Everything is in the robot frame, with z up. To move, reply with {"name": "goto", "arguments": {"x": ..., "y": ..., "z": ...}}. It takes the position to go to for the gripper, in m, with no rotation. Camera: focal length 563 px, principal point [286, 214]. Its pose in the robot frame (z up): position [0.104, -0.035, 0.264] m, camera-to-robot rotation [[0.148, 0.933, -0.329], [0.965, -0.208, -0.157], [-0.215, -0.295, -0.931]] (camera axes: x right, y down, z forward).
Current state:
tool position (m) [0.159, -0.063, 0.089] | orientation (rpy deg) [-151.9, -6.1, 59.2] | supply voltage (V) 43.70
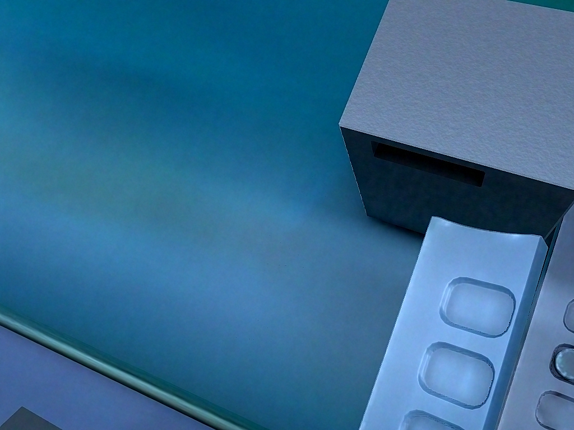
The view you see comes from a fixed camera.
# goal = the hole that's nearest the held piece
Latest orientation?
[-151.9, -6.1, 59.2]
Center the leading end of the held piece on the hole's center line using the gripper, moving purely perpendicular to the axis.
{"name": "goto", "arguments": {"x": 0.146, "y": -0.084, "z": 0.086}}
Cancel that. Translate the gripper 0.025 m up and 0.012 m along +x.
{"name": "goto", "arguments": {"x": 0.171, "y": -0.063, "z": 0.114}}
